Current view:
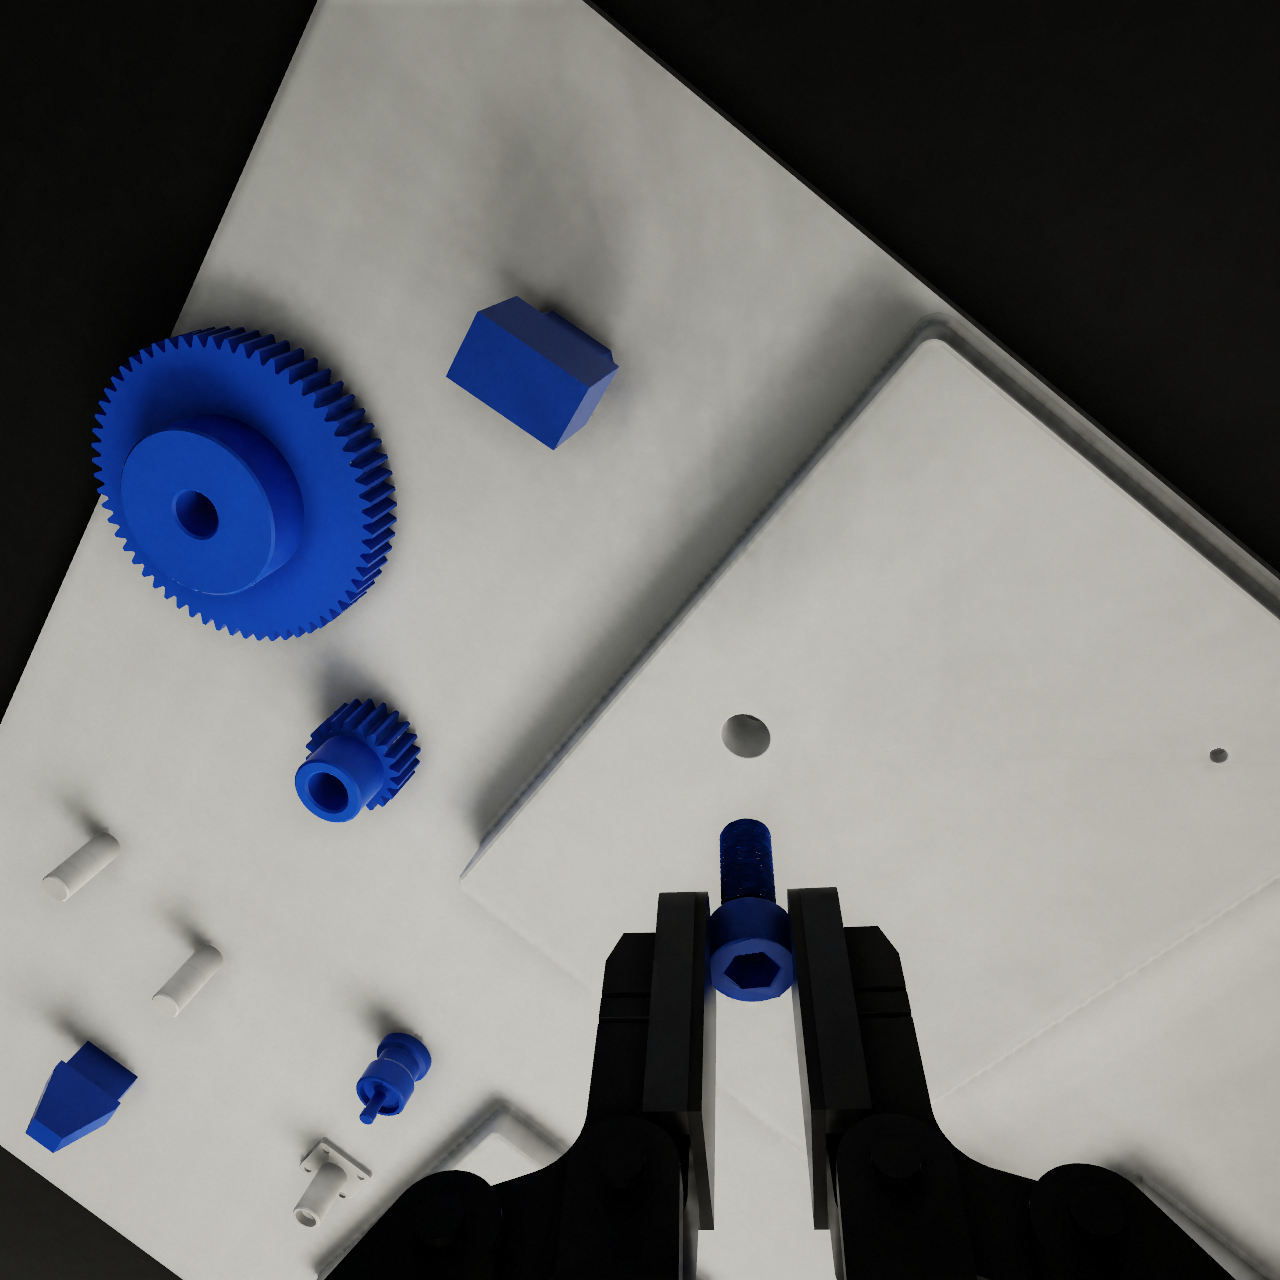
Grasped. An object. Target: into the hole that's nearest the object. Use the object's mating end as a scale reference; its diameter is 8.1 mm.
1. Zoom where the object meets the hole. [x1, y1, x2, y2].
[620, 610, 950, 940]
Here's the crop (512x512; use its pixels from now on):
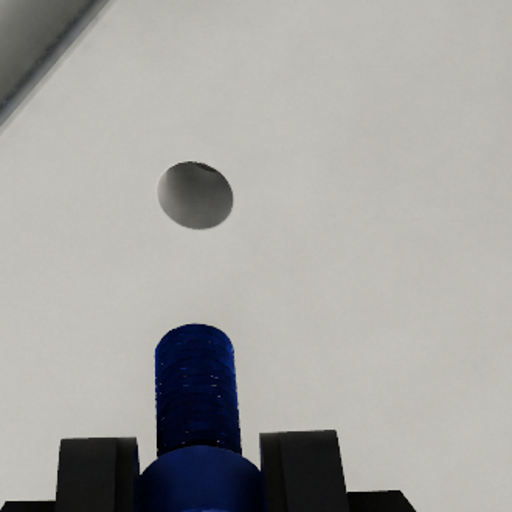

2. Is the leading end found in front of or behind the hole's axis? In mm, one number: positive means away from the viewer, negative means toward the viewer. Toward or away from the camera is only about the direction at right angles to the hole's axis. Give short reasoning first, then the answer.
Leading end at (194, 351), hole at (194, 196)
Gap along the axis ≈ 30.7 mm
Pushed straight in, it lands at (244, 202)
Its miss has a component of 11.7 px toward the viewer
Scale that way ≈ 7.2 px/mm
Offset = 11.7 / 7.2 = 1.6 mm
=> -1.6

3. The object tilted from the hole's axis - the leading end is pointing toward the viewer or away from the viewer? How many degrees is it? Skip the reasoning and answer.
toward, 1°

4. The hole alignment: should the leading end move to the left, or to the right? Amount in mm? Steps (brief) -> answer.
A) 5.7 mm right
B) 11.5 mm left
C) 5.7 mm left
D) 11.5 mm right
Leading end at (194, 351), hole at (194, 196)
Gap along the axis ≈ 30.7 mm
Pushed straight in, it lands at (244, 202)
Its miss has a component of 48.8 px to the right
Scale that way ≈ 8.54 px/mm
Offset = 48.8 / 8.54 = 5.7 mm
=> C

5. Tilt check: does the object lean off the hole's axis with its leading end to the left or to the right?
left

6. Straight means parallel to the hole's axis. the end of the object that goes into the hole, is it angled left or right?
left
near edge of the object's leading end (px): (205, 321)
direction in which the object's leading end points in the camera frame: [0.05, -0.51, 0.86]
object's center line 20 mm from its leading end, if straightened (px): (152, 475)
